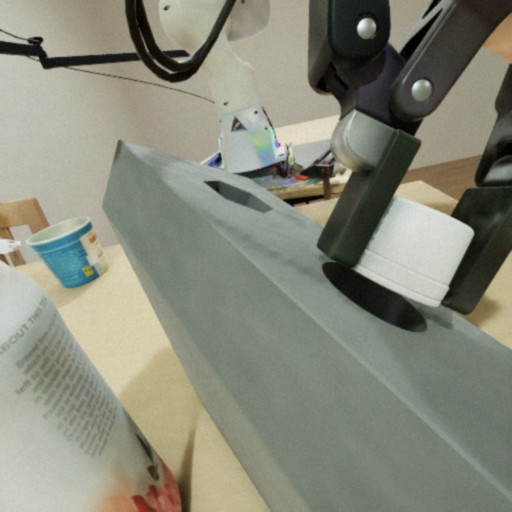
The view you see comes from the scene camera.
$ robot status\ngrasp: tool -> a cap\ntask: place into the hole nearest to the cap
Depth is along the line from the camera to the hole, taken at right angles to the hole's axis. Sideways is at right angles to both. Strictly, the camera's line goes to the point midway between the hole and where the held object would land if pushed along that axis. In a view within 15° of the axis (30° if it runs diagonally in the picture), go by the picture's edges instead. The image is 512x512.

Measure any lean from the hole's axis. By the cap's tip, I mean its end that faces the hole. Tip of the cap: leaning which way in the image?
Right
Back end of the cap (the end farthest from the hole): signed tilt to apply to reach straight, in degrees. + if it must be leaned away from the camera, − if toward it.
-7°
